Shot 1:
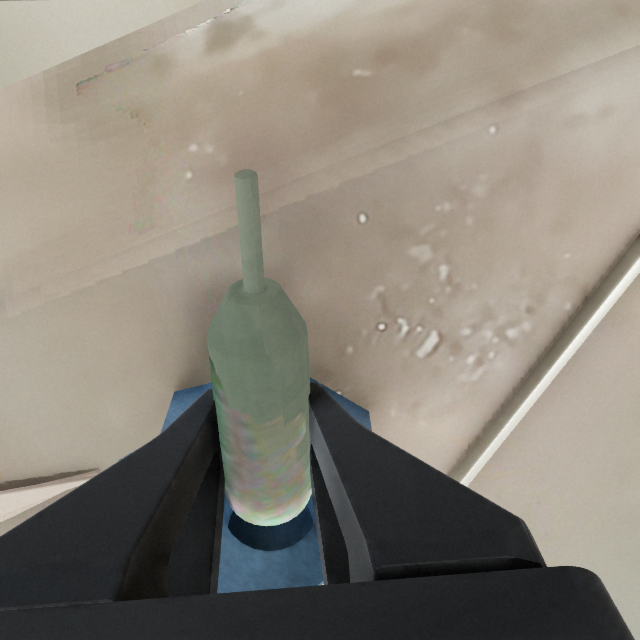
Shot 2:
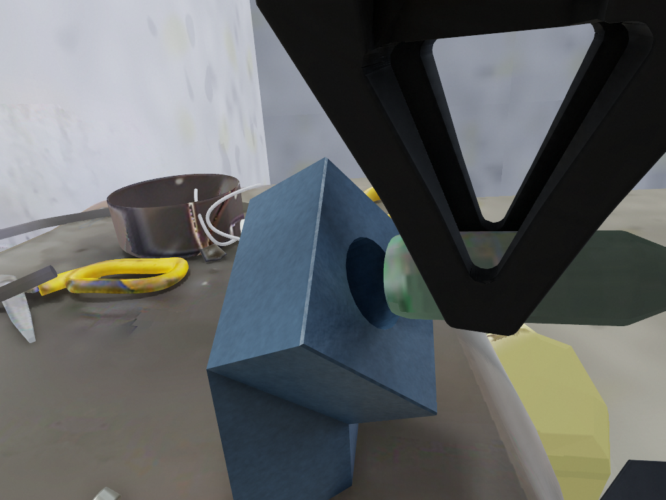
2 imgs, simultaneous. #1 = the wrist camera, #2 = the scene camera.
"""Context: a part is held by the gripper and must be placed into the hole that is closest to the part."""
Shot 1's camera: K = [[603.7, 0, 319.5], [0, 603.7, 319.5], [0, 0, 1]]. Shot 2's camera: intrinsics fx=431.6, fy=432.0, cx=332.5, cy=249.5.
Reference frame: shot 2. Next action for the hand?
Swing the part's tail end 18° up in the image and 10° towards the camera, pivoting on its leading end. Then push it straight in.
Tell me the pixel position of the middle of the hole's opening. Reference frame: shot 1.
[270, 499]
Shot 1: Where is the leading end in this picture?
[269, 492]
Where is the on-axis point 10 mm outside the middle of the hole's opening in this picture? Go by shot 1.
[270, 486]
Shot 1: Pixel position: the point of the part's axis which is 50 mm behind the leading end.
[257, 329]
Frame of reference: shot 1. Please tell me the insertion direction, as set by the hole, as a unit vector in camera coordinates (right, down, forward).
[-0.07, 0.56, 0.82]
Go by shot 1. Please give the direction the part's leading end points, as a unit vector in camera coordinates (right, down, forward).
[0.00, 0.81, 0.58]
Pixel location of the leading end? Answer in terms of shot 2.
[394, 274]
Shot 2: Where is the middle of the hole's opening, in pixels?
[375, 282]
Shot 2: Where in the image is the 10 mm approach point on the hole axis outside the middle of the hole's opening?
[407, 271]
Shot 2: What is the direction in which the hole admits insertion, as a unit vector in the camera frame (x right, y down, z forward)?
[-0.77, 0.31, 0.56]
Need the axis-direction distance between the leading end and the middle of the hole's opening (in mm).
6.1 mm
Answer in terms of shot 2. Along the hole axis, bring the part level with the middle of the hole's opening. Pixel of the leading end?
[375, 281]
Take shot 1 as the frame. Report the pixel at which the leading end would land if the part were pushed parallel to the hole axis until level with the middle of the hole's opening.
[269, 500]
